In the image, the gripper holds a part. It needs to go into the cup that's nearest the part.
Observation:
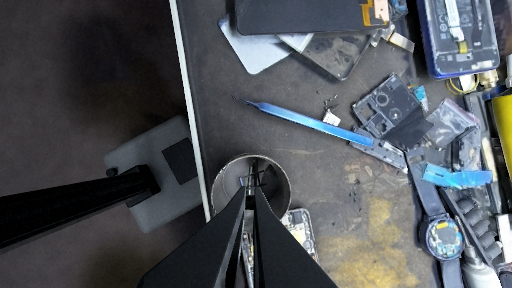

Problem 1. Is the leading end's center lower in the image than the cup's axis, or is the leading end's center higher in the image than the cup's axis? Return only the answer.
lower
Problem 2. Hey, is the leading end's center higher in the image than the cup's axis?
no
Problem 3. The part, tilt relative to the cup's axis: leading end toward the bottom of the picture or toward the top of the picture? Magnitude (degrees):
Unclear from this view: somewhere between 20 degrees up and 14 degrees down. I'd look again from closer, or from another side.
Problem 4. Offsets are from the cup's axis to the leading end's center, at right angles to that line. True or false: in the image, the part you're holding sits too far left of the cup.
True
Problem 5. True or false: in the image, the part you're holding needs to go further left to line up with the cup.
False
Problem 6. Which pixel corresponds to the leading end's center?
[249, 201]
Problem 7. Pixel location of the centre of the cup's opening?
[251, 194]
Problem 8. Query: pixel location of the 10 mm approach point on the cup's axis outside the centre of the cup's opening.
[251, 197]
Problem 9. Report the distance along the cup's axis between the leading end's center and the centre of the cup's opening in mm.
Unclear from nearly end-on: about 1 to 15 mm. A look from the side would settle it.
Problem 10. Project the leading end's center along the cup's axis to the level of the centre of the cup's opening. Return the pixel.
[249, 198]
